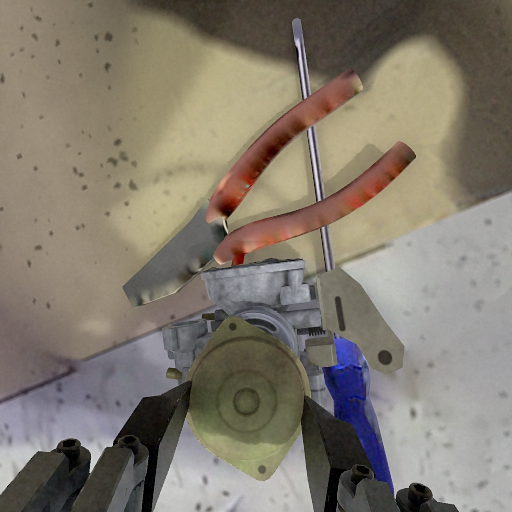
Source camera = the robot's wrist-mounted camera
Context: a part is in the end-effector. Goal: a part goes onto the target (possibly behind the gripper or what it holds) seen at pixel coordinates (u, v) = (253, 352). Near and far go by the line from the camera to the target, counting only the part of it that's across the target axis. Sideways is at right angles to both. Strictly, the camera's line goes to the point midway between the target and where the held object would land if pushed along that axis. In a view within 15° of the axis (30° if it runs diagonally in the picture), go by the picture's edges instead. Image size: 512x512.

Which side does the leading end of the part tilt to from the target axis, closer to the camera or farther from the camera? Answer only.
farther
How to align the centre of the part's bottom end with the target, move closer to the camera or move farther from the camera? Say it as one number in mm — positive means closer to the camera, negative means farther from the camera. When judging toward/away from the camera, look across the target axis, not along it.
16.3
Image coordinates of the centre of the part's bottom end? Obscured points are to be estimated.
[247, 395]
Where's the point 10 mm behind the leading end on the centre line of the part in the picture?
[246, 400]
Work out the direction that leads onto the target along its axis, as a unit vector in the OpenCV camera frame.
[0.11, 0.02, 0.99]
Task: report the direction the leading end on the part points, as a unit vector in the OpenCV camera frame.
[-0.01, 0.16, 0.99]
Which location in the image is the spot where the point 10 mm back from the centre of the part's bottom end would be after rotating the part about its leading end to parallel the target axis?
[243, 404]
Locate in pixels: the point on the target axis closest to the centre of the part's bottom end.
[252, 354]
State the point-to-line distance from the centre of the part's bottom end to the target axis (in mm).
17.0
